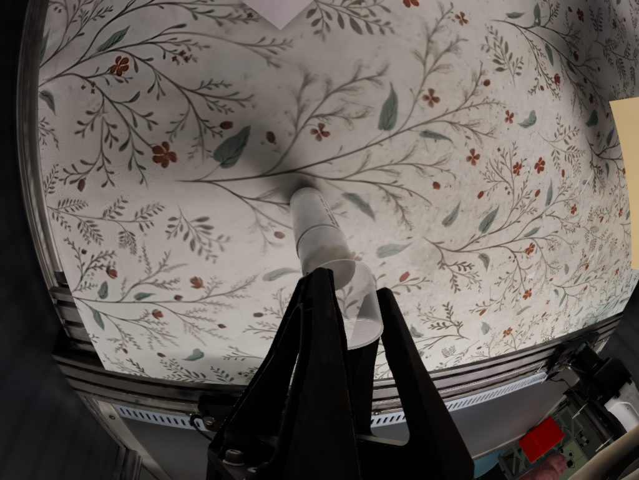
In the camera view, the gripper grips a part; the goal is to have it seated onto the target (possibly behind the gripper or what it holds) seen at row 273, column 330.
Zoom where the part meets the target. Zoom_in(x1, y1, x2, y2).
zoom_in(270, 220, 420, 370)
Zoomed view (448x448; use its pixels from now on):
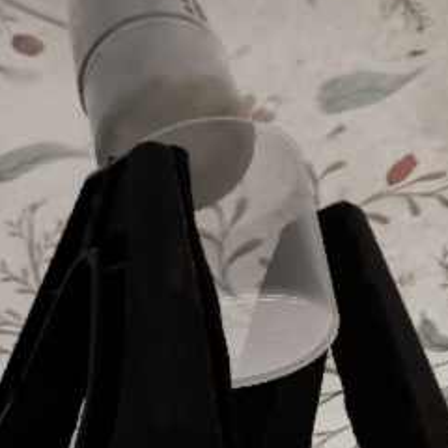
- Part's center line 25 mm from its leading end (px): (235, 346)
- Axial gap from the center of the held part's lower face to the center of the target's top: 5.9 mm
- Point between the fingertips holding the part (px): (232, 201)

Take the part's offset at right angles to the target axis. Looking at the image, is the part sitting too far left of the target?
No

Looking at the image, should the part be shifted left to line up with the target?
Yes
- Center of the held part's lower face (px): (209, 179)
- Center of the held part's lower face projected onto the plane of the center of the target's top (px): (200, 156)
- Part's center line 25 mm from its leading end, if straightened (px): (255, 302)

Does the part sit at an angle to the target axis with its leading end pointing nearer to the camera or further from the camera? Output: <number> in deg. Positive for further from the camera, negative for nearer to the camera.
-17
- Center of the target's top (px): (181, 160)
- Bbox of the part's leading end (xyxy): [112, 115, 304, 233]
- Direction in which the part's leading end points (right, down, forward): [-0.08, -0.70, 0.71]
